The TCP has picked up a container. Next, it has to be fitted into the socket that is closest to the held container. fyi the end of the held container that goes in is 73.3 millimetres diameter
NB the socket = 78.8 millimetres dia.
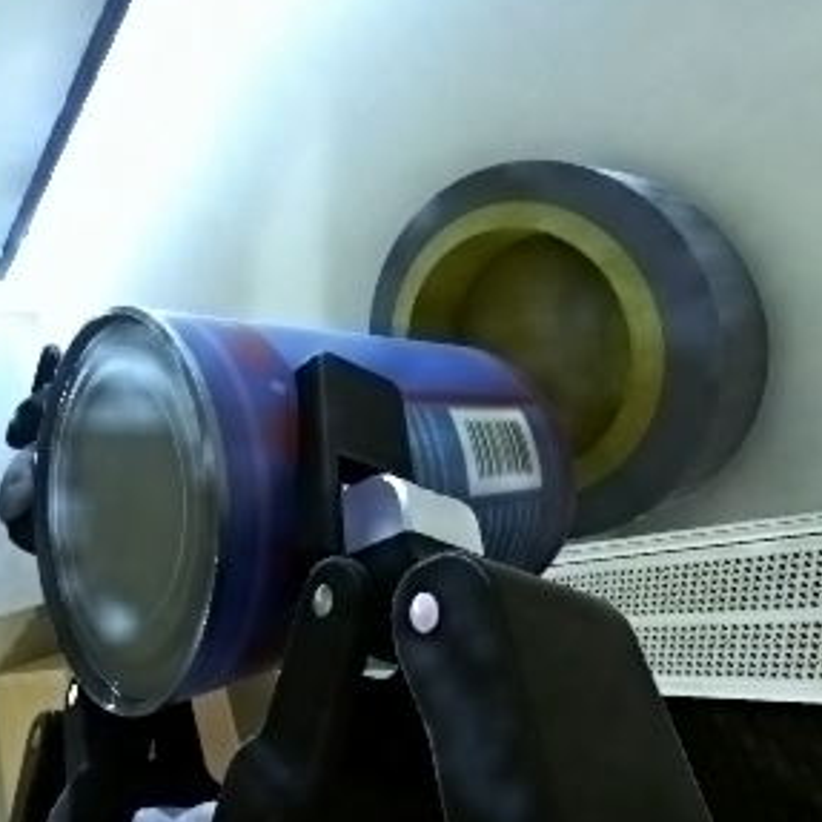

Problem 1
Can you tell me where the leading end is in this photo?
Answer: [451, 468]
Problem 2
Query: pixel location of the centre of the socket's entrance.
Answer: [501, 349]
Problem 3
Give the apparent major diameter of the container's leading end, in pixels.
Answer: 257 px
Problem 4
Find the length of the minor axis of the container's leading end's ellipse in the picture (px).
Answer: 213 px
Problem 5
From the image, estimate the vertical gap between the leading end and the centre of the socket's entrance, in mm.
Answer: 28 mm
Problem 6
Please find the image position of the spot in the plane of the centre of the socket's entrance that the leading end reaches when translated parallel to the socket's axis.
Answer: [507, 454]
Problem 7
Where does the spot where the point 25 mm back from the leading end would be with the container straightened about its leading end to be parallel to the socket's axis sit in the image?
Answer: [393, 482]
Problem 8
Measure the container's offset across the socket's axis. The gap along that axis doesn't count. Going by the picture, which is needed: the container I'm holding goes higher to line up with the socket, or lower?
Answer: higher
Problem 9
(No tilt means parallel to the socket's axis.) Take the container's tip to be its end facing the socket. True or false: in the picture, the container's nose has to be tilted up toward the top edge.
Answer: True
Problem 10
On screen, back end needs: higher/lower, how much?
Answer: Lower, 6°
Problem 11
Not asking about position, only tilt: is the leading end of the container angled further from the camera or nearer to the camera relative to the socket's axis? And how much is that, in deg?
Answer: further, 5 deg
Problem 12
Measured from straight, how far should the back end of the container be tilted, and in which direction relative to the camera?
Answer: 5°, away from the camera
